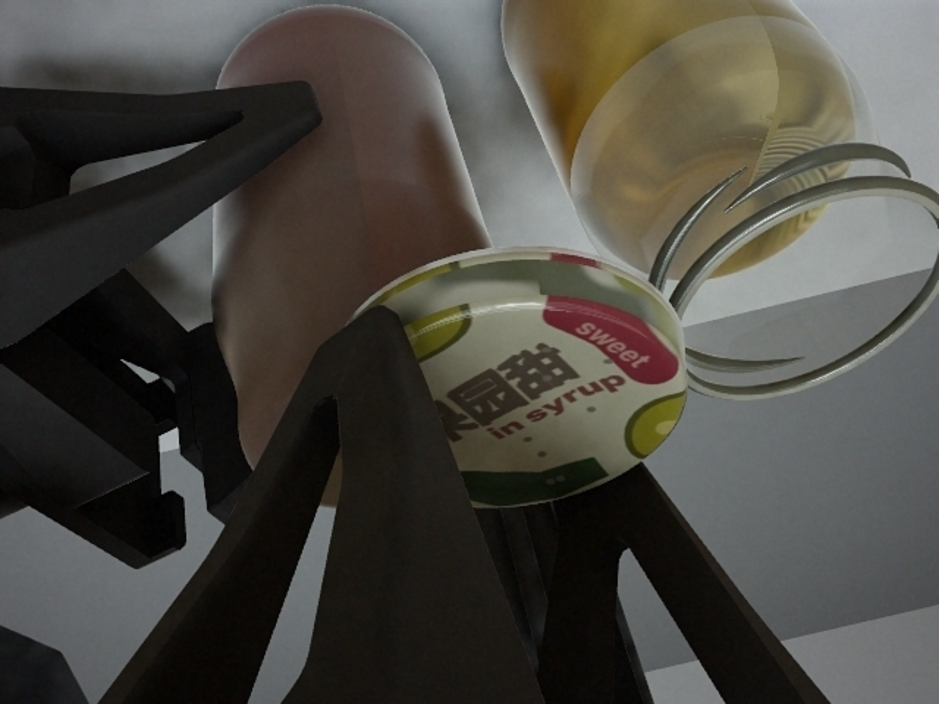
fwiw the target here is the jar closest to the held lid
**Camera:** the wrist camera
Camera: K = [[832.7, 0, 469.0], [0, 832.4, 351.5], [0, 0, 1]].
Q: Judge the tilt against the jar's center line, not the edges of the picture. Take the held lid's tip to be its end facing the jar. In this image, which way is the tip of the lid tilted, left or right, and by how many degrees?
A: Right, 7 degrees

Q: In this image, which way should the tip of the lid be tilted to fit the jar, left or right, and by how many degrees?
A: Left, 7 degrees

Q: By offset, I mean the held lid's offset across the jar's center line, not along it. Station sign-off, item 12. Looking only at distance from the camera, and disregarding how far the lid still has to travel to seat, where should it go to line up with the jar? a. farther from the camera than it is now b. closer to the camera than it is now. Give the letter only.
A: a

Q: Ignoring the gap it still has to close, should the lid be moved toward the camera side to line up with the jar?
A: No

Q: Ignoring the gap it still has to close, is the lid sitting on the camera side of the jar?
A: Yes

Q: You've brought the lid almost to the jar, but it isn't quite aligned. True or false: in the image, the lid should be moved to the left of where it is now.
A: True

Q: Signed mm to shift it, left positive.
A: 24 mm

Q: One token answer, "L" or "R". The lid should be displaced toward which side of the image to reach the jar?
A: L
